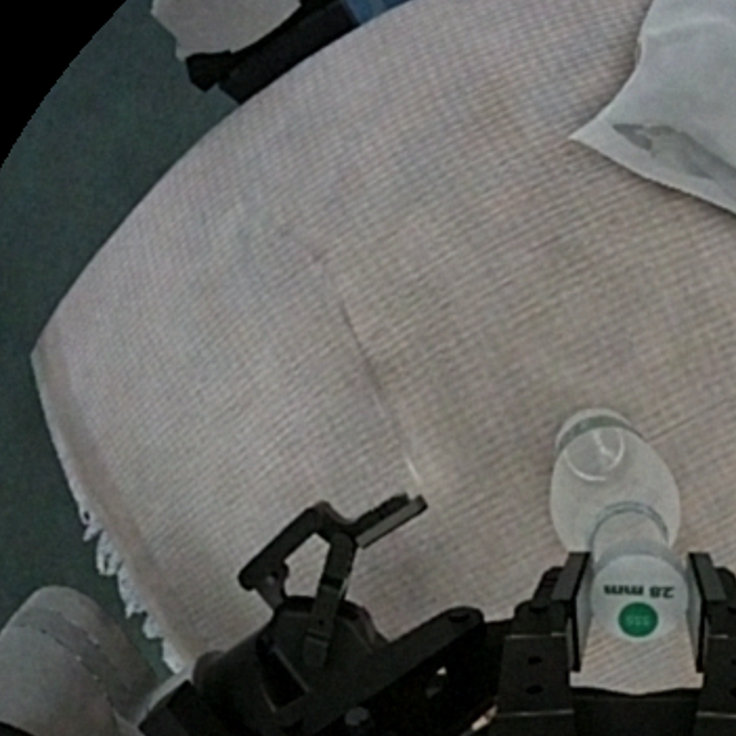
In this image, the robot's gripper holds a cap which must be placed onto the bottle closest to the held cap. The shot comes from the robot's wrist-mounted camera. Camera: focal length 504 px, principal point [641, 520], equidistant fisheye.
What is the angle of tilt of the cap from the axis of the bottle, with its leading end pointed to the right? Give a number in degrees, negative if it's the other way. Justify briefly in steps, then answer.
Leading end at [639, 582]
10 mm back along its center line: [638, 594]
If it were straight, that would be at [643, 595]
The difference has a component of 4.5 px to the left
At about 3.27 px/mm, that's 4.5 / 3.27 = 1.4 mm
Its rear end leans asin(1.4 / 10) = 8° that way, so its leading end points to the right
=> 8
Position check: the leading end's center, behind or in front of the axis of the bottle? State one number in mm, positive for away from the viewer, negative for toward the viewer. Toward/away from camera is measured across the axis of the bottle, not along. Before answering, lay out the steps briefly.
Leading end at [639, 582], bottle at [632, 558]
Gap along the axis ≈ 15.8 mm
Pushed straight on, it lands at [632, 564]
Its miss has a component of 5.7 px away from the viewer
Scale that way ≈ 2.62 px/mm
Offset = 5.7 / 2.62 = 2.2 mm
=> 2.2
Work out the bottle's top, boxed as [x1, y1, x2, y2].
[595, 522, 669, 591]
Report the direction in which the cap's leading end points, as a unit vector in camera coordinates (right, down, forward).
[0.00, -0.28, 0.96]
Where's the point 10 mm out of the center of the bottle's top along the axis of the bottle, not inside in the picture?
[636, 568]
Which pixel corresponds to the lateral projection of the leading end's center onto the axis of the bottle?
[639, 575]
